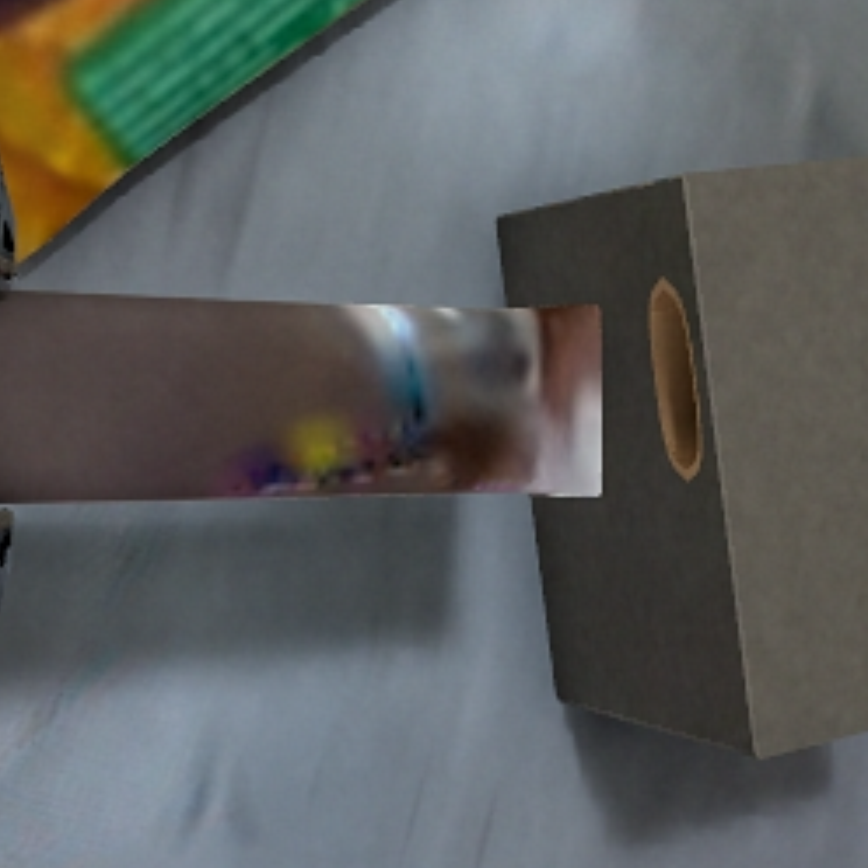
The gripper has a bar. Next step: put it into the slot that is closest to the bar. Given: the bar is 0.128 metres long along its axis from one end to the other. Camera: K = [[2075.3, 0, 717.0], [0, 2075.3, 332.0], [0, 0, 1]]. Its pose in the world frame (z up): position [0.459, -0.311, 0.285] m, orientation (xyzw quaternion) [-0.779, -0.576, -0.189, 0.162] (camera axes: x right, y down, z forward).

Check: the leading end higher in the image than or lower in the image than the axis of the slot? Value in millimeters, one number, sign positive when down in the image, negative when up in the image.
1

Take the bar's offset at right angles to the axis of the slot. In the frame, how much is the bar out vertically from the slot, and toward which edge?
1 mm, toward the bottom edge

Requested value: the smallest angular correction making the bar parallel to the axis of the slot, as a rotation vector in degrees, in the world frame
[10, -2, 8]

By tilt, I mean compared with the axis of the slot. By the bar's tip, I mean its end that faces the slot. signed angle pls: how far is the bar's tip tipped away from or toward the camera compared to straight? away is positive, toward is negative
+10.3°

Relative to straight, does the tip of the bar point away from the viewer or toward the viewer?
away

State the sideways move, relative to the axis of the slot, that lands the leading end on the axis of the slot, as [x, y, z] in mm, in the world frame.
[-0.4, 0.1, -14.6]

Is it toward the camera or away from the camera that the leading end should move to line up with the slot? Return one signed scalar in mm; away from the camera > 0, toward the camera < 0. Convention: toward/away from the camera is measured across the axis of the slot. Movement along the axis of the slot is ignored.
15

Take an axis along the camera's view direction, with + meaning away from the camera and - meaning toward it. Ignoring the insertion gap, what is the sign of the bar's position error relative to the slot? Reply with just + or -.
-

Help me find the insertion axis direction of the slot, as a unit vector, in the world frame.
[0.17, 0.99, 0.00]

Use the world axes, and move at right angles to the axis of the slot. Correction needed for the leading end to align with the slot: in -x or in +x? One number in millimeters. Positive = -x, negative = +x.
0

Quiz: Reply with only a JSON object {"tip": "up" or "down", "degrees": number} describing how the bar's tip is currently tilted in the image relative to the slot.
{"tip": "down", "degrees": 7.5}

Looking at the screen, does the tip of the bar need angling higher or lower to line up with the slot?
Higher

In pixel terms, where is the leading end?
[600, 400]

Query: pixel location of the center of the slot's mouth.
[674, 379]

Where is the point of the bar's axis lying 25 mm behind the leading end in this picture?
[413, 399]

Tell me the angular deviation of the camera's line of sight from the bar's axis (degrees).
54.7

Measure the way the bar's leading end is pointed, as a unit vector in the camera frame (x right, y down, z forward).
[0.78, 0.03, 0.62]

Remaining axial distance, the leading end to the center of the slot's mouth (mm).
18 mm

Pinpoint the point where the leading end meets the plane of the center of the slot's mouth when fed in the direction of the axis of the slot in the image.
[731, 380]
